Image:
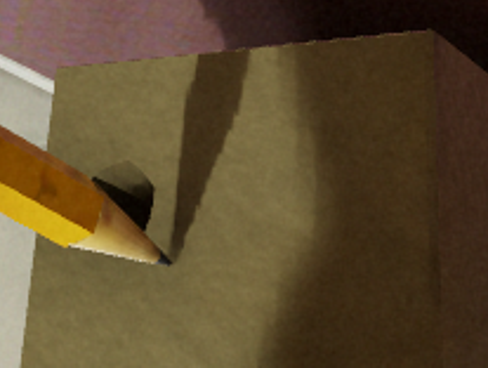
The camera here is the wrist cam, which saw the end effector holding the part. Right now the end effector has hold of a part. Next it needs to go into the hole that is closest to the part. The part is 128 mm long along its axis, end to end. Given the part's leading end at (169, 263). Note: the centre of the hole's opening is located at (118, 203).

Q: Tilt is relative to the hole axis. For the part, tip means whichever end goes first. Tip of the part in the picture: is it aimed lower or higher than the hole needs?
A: lower
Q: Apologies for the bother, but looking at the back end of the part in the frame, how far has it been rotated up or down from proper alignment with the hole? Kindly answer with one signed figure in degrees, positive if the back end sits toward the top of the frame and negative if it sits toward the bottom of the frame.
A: +4°
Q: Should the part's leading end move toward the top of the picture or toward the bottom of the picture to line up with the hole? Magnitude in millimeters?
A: up, 4 mm
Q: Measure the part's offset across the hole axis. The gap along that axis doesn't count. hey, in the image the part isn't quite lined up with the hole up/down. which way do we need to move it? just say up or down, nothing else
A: up
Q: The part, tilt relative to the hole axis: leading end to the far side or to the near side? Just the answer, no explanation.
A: near side
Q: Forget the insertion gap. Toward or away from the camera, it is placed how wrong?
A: Too much toward the camera
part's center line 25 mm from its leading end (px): (27, 183)
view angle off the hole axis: 38°
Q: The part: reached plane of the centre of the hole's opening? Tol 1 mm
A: yes
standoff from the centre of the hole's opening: 0 mm
